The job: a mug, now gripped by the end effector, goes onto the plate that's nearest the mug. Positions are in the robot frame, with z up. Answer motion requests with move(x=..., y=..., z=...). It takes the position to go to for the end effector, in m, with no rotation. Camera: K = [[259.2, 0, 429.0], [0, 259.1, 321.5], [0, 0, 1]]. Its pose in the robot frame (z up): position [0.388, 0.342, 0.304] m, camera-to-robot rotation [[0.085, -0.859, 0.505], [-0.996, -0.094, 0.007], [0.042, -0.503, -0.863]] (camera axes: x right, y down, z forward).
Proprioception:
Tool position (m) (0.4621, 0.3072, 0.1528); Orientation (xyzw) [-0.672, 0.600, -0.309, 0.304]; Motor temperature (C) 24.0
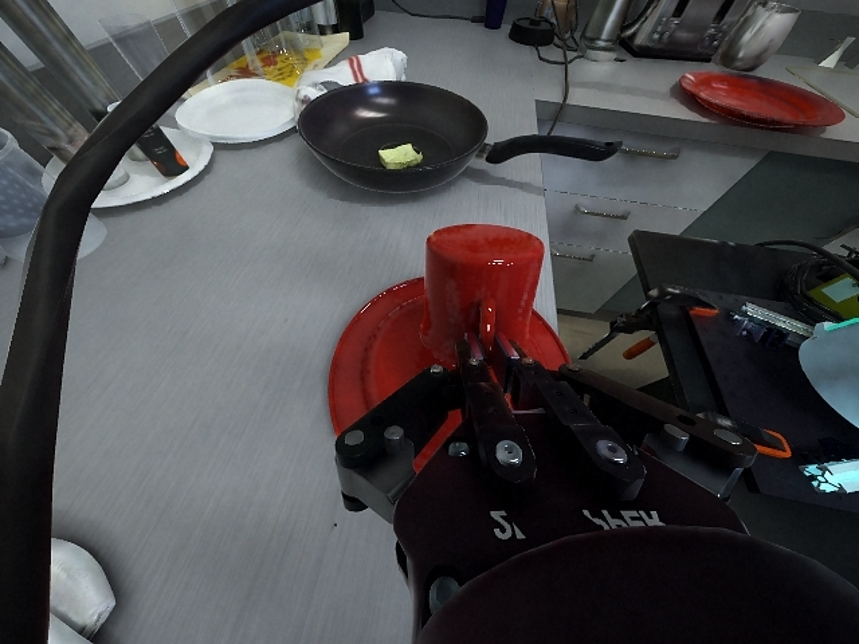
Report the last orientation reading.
[-0.672, 0.600, -0.309, 0.304]
